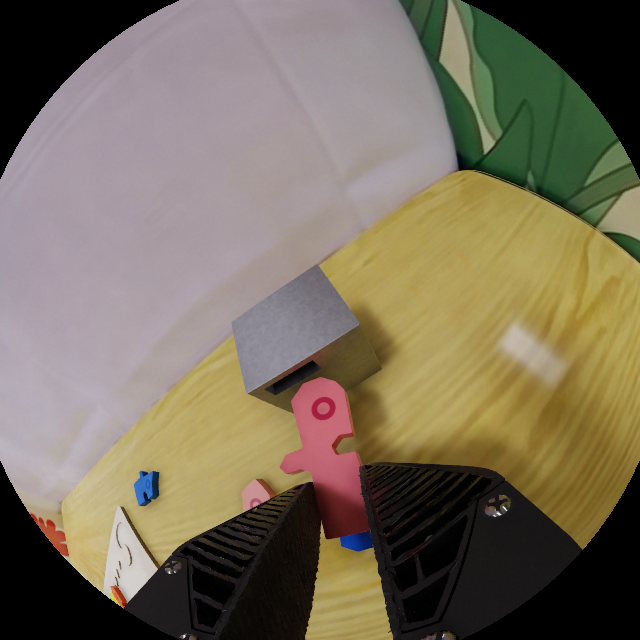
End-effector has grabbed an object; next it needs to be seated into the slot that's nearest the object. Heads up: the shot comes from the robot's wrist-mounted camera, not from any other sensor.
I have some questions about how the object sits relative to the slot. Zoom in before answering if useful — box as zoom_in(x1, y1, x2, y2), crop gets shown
zoom_in(130, 340, 390, 600)
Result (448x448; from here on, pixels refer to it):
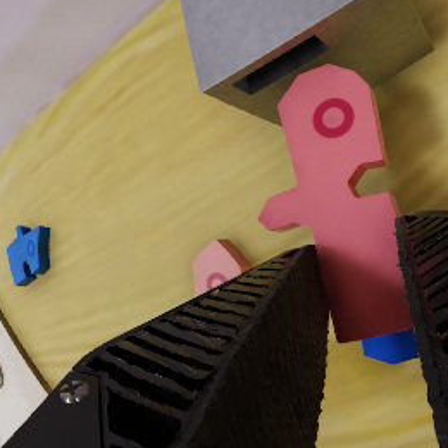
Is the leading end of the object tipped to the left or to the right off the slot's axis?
Right
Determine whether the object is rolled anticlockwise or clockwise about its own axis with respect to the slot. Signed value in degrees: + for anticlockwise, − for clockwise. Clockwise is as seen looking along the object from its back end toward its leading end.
-8
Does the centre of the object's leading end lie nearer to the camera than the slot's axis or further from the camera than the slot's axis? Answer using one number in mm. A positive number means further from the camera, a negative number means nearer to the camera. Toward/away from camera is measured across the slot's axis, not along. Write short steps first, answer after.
Leading end at [319, 73], slot at [280, 67]
Gap along the axis ≈ 4.4 mm
Pushed straight in, it lands at [312, 60]
Its miss has a component of 5.9 px further from the camera
Scale that way ≈ 1.89 px/mm
Offset = 5.9 / 1.89 = 3.1 mm
Final answer: 3.1
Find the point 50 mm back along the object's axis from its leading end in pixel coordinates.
[368, 267]
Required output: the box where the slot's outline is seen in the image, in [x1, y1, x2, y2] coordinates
[230, 34, 330, 95]
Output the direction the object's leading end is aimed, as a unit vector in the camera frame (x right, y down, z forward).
[-0.22, -0.71, 0.67]
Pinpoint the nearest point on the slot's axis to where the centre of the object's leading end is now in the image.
[286, 81]
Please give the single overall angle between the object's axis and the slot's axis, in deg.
10°
